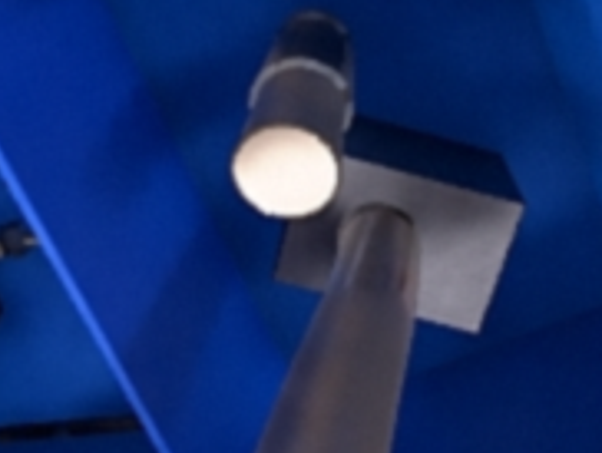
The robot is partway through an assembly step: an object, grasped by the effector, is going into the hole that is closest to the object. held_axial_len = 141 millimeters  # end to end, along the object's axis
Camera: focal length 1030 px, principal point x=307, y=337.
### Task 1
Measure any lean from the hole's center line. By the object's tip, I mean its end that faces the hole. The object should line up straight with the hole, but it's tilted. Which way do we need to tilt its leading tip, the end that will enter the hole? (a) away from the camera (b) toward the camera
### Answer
b
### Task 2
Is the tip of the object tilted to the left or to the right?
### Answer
The tip is tilted to the right.
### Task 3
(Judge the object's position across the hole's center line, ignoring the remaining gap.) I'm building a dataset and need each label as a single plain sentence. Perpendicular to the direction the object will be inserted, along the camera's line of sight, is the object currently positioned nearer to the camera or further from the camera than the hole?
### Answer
It is positioned nearer to the camera.
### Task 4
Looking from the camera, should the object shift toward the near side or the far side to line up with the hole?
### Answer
Far side
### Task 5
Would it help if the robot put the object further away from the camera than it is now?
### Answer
Yes
